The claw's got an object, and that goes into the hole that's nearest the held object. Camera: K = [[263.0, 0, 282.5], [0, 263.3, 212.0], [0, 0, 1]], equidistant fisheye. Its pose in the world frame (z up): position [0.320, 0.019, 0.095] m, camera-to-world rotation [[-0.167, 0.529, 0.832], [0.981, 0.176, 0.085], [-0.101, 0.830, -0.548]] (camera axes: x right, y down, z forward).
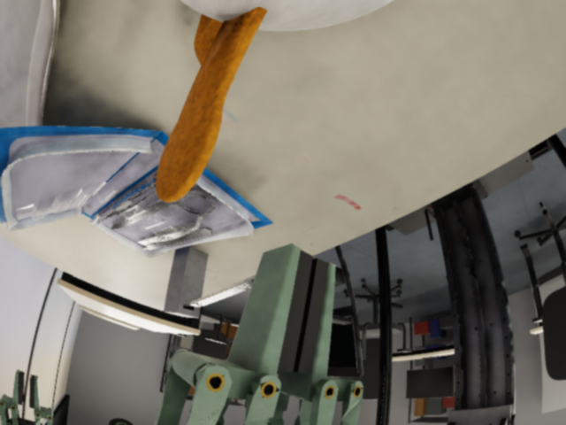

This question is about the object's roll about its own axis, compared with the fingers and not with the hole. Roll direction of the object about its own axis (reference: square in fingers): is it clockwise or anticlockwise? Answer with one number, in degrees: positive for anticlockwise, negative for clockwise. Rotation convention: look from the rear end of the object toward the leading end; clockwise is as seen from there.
6
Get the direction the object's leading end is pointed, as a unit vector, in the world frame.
[0.86, -0.51, 0.08]
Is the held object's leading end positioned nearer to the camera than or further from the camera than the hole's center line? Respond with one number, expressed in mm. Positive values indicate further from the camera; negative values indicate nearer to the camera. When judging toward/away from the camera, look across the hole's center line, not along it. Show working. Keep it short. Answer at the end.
Leading end at (194, 305), hole at (188, 307)
Gap along the axis ≈ 19.0 mm
Pushed straight in, it lands at (181, 305)
Its miss has a component of 7.6 px nearer to the camera
Scale that way ≈ 0.91 px/mm
Offset = 7.6 / 0.91 = 8.4 mm
=> -8.4
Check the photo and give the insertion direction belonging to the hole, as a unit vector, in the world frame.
[0.69, -0.73, 0.00]
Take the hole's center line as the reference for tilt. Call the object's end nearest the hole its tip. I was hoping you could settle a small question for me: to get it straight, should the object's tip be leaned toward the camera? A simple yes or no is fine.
Yes
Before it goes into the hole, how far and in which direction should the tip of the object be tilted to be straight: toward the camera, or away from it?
14° toward the camera
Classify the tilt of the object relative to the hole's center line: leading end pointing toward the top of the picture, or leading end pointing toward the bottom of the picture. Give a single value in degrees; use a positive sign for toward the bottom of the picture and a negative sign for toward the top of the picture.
9
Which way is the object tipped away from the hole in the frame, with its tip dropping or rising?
dropping
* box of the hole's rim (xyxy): [182, 303, 194, 310]
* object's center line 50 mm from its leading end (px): (222, 294)
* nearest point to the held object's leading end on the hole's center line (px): (201, 307)
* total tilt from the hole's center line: 17°
